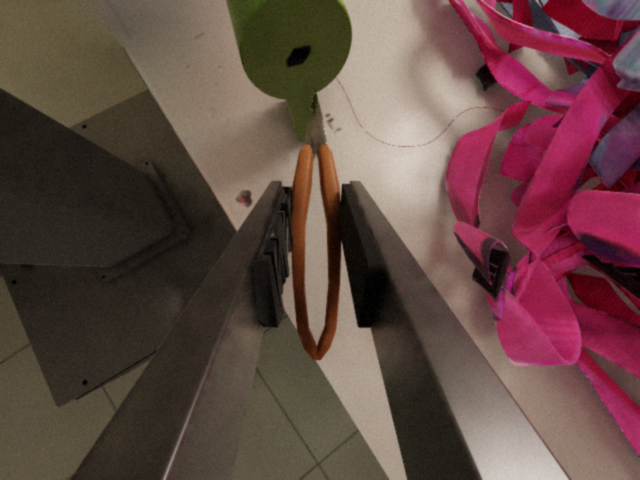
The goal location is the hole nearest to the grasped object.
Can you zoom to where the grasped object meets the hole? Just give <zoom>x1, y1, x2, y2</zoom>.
<zoom>220, 0, 370, 150</zoom>
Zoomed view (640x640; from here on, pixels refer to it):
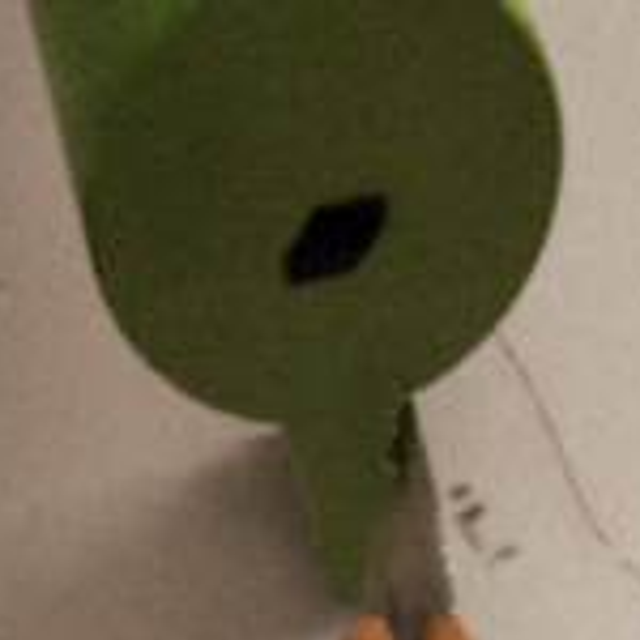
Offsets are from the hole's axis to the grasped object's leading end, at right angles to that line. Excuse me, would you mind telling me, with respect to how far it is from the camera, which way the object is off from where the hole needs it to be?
Too far from the camera
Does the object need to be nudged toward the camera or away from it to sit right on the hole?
Toward it
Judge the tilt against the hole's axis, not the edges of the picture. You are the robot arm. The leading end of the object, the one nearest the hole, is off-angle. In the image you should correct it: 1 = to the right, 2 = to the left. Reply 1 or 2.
2
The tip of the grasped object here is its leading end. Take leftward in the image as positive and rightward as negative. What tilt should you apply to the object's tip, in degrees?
14°
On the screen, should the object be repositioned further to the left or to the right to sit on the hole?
It should be repositioned further to the left.
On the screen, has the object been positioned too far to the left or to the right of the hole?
It has been positioned too far to the right.
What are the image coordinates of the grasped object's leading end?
(406, 383)
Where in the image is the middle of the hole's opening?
(334, 241)
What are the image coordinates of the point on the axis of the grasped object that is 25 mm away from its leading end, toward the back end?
(408, 620)
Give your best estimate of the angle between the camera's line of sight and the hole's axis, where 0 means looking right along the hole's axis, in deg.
44 degrees
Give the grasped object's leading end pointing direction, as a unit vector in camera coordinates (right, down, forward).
[-0.01, -0.99, 0.14]
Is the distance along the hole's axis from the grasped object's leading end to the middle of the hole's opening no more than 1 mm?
no
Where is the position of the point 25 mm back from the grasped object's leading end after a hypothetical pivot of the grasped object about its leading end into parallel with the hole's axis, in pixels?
(475, 611)
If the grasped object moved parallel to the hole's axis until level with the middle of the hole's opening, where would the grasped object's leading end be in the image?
(378, 290)
